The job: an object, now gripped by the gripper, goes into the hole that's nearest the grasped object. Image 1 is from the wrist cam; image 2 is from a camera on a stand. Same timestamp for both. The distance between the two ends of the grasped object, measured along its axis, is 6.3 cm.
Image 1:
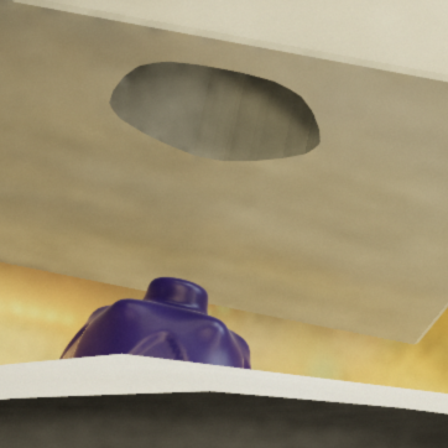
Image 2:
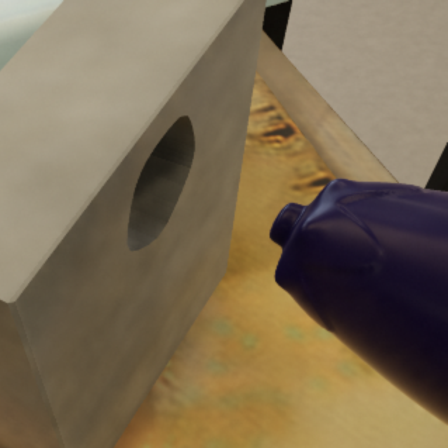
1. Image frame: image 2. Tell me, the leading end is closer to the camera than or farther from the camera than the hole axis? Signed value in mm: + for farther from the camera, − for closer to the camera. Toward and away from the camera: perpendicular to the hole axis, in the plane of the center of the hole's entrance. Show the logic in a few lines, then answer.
Image 2: leading end at [275, 218], hole at [162, 187]
Image 1: leading end at [181, 280], hole at [214, 115]
Let g be the gap along the axis, d the offset away from image 2's camera, and s the offset downward in image 2
s ≈ -1.4 mm
In image 2 it looks 19.9 mm out along the axis: 0.95 g + 0.32 d = 19.9
In image 1 it looks 0.2 mm across the axis (right is positive): 0.65 d - 0.76 s = 0.2
Solving: g = 21.4 mm, d = -1.3 mm
Answer: -1.3

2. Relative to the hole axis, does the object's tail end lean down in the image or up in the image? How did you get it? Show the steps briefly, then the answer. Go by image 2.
Leading end at [275, 218]
20 mm back along its center line: [393, 271]
If it were straight, that would be at [399, 261]
The difference has a component of 11.2 px down in the image
At about 6.64 px/mm, that's 11.2 / 6.64 = 1.7 mm
Its tail end leans asin(1.7 / 20) = 5° that way, so its leading end points up in the image
Answer: down

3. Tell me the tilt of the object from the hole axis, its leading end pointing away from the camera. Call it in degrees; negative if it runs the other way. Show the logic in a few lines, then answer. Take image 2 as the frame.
If it were straight, the object would be seen about 80° from end-on
It's seen about 85° from end-on
Its tail end leans 85 - 80 = 5° farther from the camera, so its leading end points closer to the camera
Answer: -5
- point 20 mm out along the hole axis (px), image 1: [181, 272]
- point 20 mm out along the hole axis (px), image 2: [264, 223]
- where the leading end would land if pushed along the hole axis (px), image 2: [162, 179]
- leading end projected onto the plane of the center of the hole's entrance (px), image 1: [217, 109]
